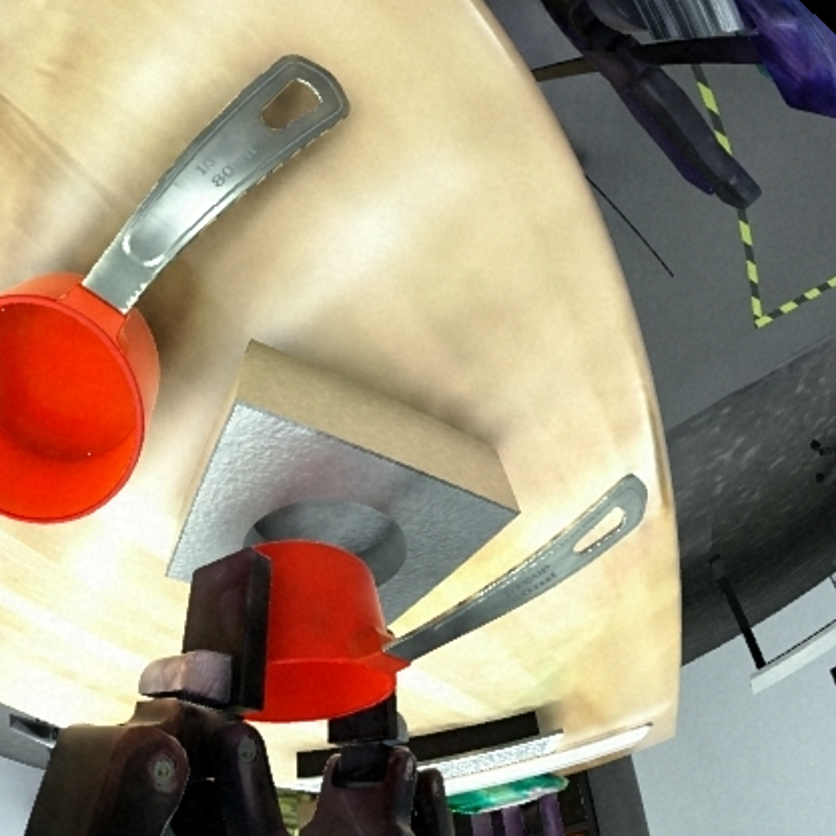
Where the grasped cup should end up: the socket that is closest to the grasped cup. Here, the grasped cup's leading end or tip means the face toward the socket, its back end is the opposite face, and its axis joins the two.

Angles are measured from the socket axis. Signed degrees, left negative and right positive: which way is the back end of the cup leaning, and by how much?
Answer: +5°
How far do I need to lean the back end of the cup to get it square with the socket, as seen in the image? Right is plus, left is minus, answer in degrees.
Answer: -5°
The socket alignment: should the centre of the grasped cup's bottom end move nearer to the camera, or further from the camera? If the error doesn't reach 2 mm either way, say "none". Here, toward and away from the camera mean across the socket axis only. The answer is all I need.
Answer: none
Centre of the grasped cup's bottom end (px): [289, 587]
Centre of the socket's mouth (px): [325, 556]
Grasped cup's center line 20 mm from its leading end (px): [294, 647]
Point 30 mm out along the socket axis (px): [327, 641]
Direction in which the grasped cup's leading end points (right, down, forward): [-0.15, -0.76, 0.64]
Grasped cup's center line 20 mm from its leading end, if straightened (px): [288, 647]
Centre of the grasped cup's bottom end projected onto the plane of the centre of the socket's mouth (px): [290, 554]
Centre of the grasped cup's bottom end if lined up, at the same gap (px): [326, 589]
